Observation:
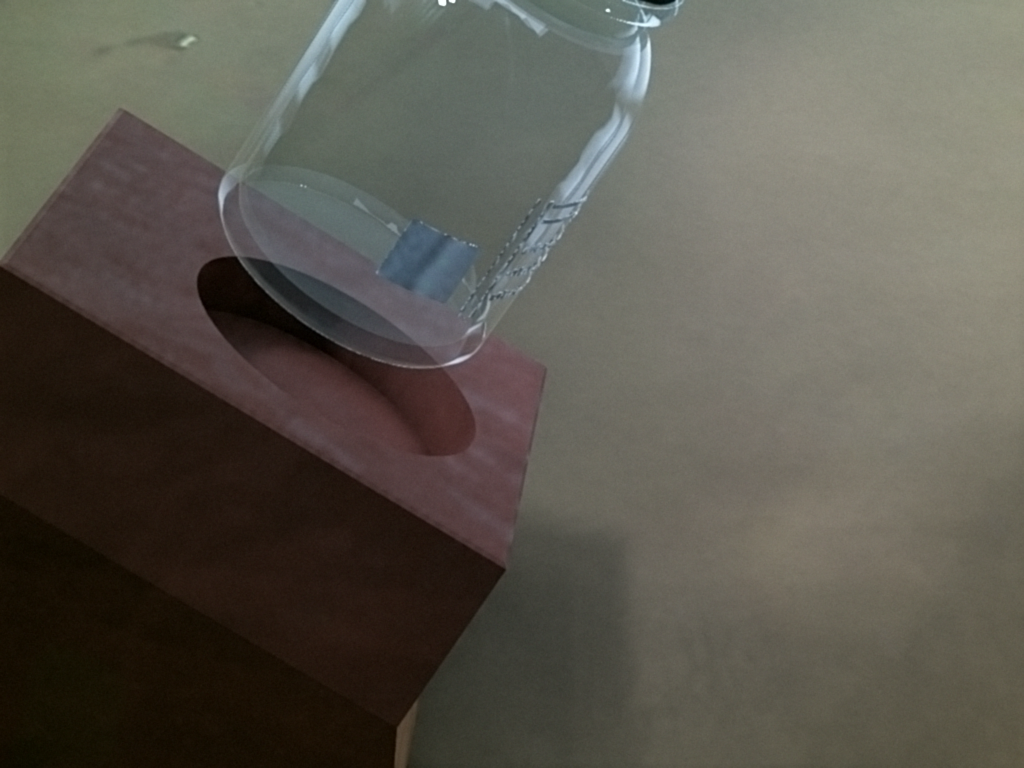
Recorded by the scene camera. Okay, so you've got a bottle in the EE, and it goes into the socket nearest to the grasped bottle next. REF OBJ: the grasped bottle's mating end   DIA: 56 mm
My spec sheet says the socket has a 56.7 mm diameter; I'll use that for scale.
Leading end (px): (344, 273)
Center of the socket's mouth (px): (338, 354)
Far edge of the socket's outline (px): (367, 306)
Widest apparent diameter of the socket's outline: 323 px
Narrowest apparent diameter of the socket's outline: 117 px
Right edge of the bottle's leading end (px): (465, 354)
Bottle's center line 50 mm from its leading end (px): (487, 61)
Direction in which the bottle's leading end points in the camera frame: [-0.53, 0.72, 0.45]
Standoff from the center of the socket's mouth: 5.2 mm
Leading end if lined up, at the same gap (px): (353, 330)
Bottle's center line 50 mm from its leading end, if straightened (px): (487, 48)
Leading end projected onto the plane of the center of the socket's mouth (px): (330, 295)
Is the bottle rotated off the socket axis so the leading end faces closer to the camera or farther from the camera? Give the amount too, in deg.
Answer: Farther, 6.6 degrees
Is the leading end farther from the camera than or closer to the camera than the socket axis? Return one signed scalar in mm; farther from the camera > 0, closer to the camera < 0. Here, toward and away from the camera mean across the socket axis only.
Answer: 22.7
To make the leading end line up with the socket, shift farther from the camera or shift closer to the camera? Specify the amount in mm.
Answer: Closer, 22.7 mm
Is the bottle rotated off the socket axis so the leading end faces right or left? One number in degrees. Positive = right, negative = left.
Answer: -1.5
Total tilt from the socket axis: 6.8 degrees
